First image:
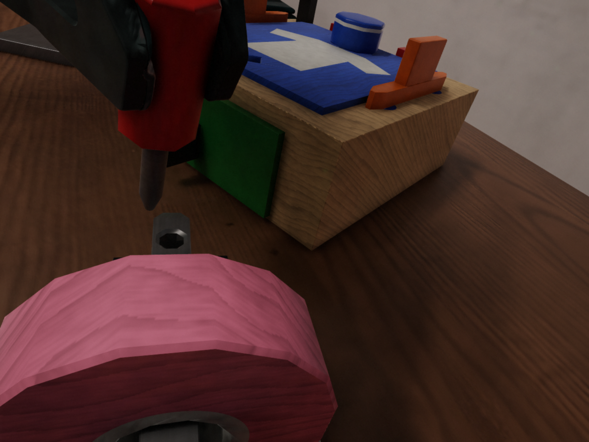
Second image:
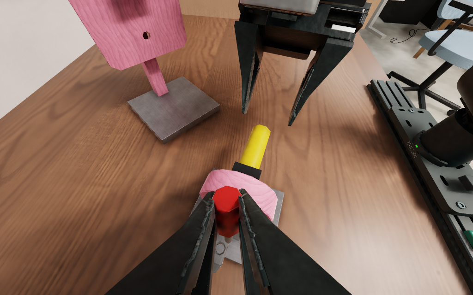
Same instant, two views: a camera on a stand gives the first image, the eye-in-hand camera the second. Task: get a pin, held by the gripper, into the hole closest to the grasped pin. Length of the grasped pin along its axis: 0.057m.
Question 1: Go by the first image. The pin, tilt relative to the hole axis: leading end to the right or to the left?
left
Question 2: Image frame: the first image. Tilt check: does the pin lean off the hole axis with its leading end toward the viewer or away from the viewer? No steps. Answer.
away
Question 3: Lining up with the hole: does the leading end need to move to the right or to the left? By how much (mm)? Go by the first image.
right, 5.7 mm
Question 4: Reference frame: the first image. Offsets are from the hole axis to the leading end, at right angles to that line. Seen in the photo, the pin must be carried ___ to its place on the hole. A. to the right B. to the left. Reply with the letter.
A
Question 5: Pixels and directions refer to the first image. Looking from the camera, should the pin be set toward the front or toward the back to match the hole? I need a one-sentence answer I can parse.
It should be set toward the back.
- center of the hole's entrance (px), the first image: [171, 238]
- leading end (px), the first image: [149, 207]
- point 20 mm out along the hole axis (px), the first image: [171, 182]
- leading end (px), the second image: [228, 241]
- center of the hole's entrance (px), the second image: [219, 248]
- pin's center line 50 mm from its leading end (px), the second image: [227, 204]
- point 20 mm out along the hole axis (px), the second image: [218, 246]
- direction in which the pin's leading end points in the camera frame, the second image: [-0.02, 0.76, 0.65]
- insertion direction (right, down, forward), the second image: [-0.03, 0.56, 0.83]
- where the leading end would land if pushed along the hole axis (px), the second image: [228, 243]
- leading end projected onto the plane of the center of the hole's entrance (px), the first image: [151, 251]
